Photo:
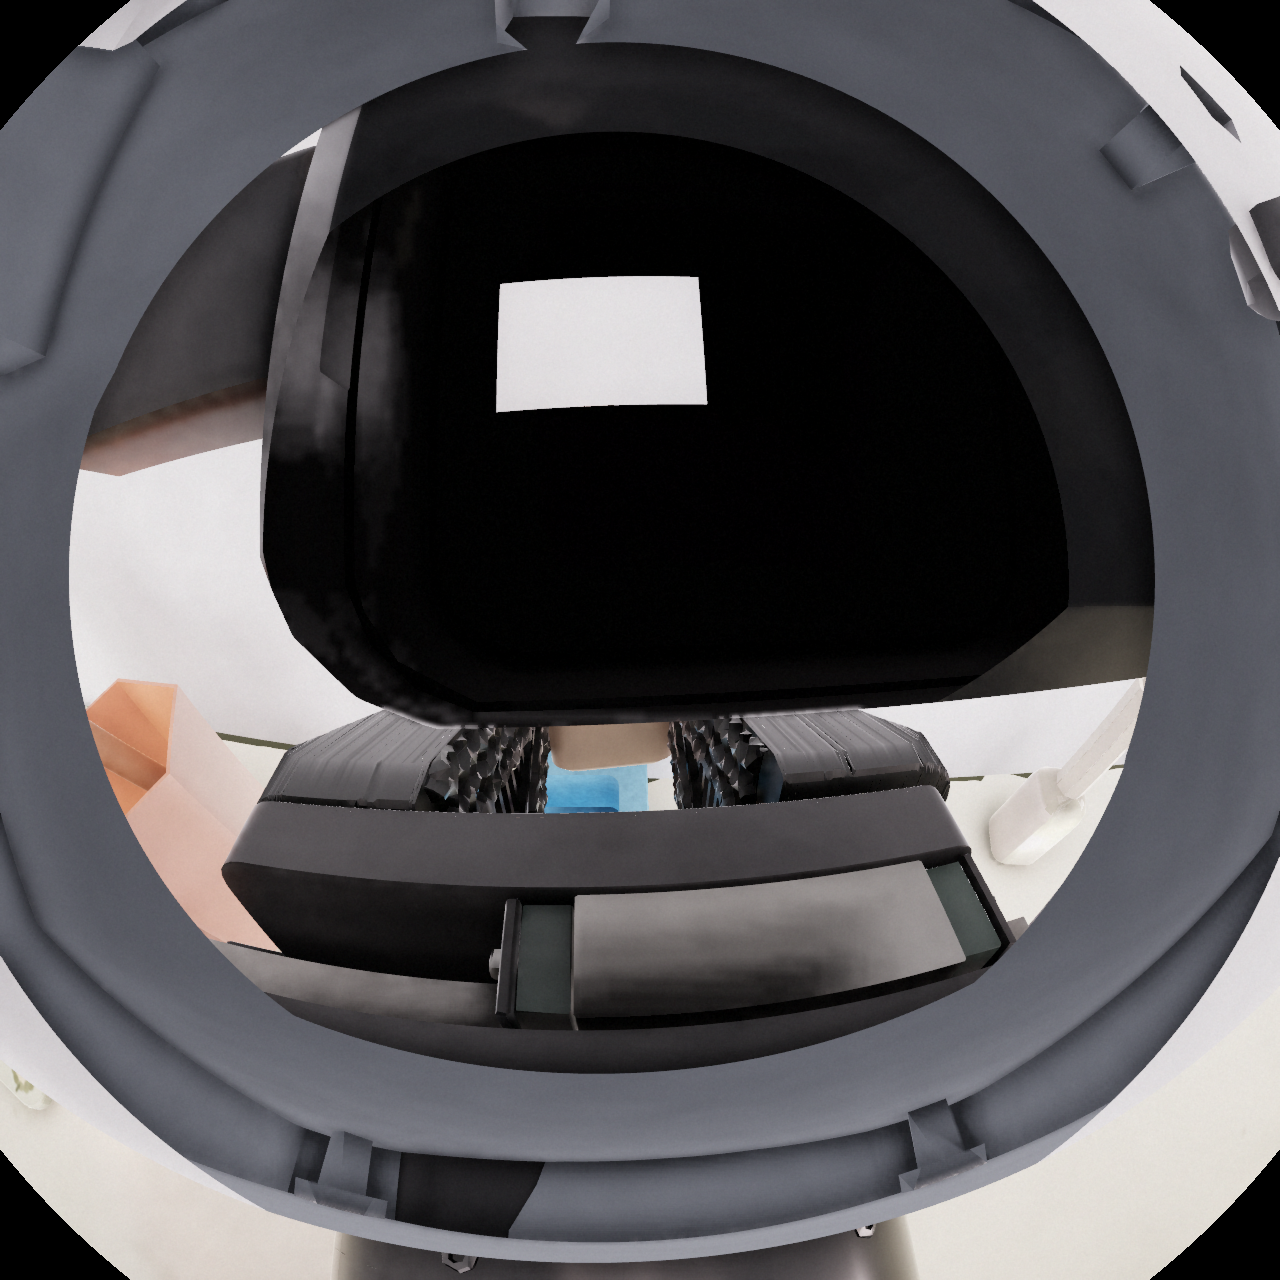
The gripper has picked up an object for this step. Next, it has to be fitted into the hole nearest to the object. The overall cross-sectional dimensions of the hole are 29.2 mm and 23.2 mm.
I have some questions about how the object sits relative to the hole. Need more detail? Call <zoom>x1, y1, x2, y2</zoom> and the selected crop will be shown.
<zoom>490, 640, 810, 960</zoom>
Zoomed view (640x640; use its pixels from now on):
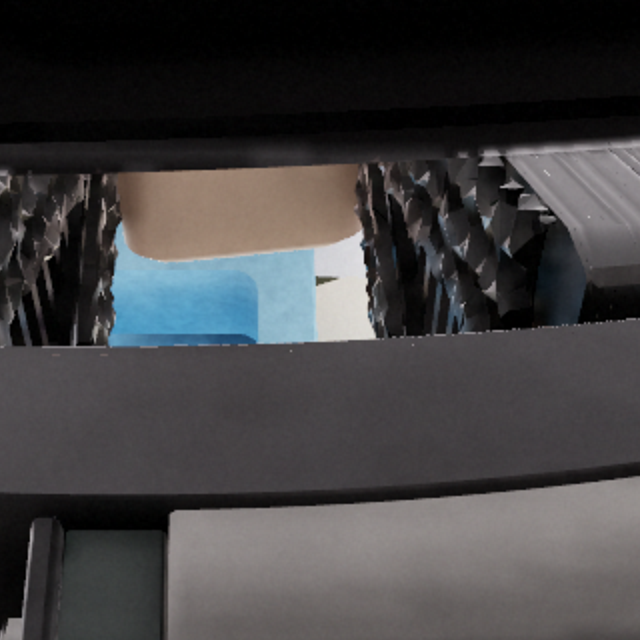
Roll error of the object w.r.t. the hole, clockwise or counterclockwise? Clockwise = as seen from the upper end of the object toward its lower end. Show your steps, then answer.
Across its lower end, its midline runs from (132, 209) to (347, 188)
Matched to the hole, that would run from (133, 200) to (348, 197)
So it's rolled about 7° counterclockwise
=> counterclockwise
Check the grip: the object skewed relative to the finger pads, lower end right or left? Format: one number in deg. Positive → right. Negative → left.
1
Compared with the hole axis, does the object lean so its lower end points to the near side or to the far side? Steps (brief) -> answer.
If it were straight, the object would be seen about 35° from end-on
It's seen about 46° from end-on
Its upper end leans 46 - 35 = 11° to the far side, so its lower end points to the near side
=> near side
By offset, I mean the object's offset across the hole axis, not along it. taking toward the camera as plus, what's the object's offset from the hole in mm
-1.0 mm
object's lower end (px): (240, 199)
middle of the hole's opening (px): (155, 339)
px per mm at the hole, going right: 7.0
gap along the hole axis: 30.7 mm
